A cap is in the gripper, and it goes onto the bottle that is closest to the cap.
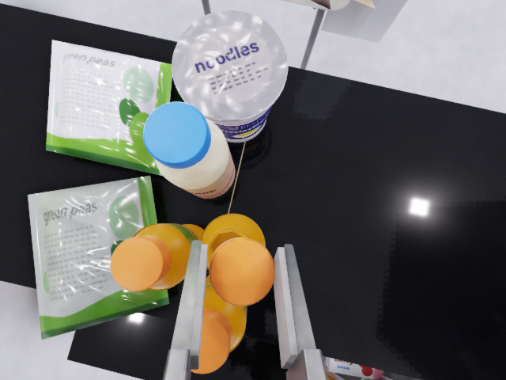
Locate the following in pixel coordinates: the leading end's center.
(239, 268)
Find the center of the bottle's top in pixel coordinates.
(228, 251)
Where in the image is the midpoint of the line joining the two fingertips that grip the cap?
(241, 254)
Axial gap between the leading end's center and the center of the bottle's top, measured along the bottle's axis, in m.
Can't tell exactly from nearly end-on: roughly 0.0090 to 0.0290 m. A side view would settle it.
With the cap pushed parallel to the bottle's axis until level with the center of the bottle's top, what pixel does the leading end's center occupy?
(240, 263)
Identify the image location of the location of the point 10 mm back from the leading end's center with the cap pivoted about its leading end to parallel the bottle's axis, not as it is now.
(238, 270)
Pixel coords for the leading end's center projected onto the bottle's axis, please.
(225, 254)
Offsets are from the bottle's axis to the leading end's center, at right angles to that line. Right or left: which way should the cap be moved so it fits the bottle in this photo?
left
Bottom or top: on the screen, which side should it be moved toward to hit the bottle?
top
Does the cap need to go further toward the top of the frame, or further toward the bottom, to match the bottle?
Further toward the top
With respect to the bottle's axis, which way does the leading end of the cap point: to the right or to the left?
Left
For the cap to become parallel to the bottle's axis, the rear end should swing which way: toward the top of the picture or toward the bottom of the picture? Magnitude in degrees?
2° down
